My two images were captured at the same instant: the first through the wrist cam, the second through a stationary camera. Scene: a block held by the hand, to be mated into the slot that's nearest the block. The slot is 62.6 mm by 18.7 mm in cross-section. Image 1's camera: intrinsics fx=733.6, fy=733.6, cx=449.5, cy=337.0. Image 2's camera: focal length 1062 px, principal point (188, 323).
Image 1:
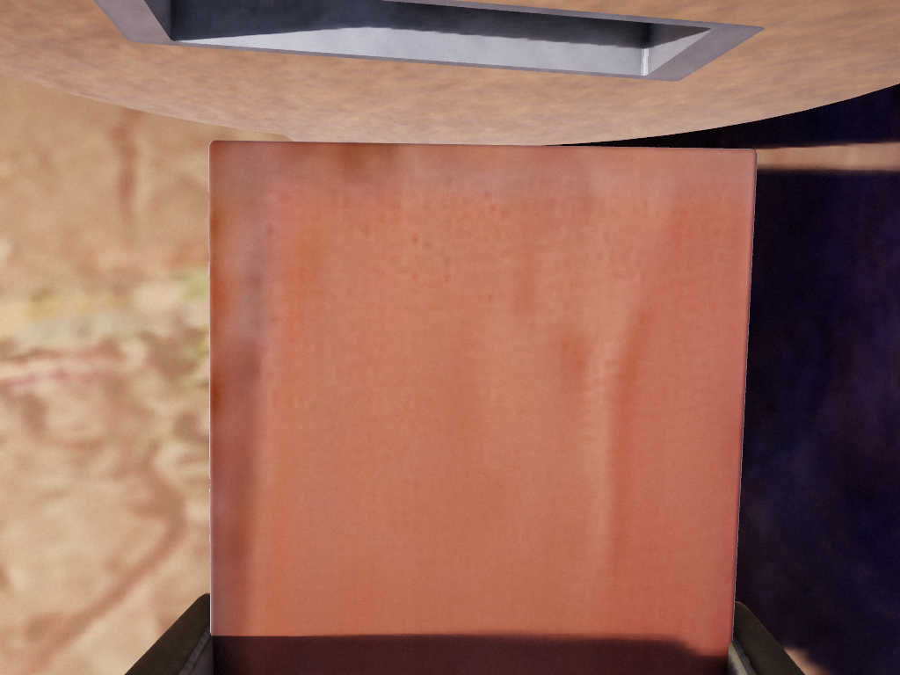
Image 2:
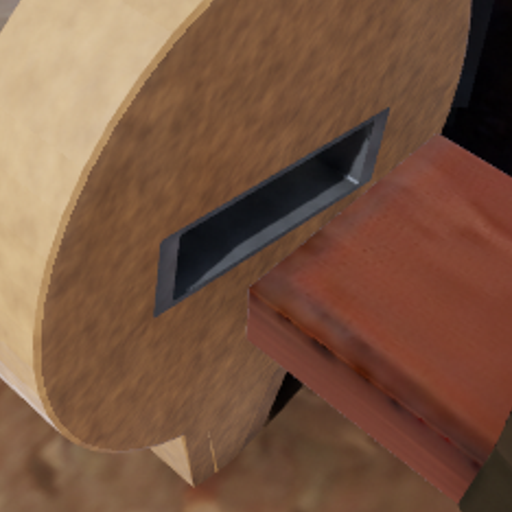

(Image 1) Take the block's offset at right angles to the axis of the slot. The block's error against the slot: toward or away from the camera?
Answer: Away
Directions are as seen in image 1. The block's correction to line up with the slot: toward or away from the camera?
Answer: Toward
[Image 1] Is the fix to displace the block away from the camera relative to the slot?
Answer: No
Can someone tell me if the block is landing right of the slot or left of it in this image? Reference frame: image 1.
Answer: It's landing right of it.
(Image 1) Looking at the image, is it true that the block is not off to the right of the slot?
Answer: No
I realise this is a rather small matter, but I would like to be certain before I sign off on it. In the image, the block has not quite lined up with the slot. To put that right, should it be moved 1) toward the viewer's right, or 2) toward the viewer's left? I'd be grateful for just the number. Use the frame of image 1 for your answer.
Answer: 2
